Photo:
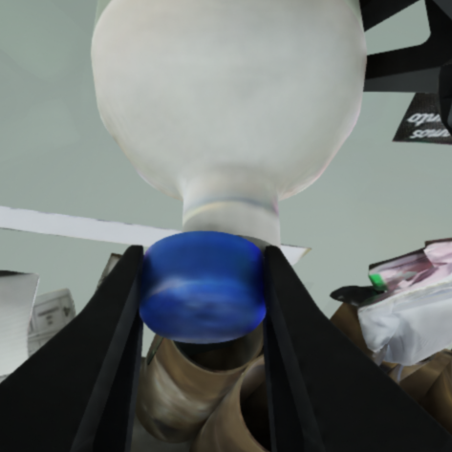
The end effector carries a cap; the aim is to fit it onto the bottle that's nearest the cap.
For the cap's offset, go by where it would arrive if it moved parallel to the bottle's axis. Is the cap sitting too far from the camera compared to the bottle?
No

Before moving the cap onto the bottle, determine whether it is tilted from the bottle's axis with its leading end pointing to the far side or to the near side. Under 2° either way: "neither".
neither

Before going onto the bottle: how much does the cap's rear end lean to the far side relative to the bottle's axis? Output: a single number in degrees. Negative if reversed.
0

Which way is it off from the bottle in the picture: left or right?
Left

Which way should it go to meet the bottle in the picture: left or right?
Right
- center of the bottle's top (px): [231, 260]
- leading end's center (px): [204, 261]
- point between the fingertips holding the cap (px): [204, 264]
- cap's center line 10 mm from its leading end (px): [203, 300]
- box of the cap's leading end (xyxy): [143, 230, 264, 289]
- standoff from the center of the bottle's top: 2 mm
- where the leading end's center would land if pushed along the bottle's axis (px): [204, 254]
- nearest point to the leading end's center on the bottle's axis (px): [231, 268]
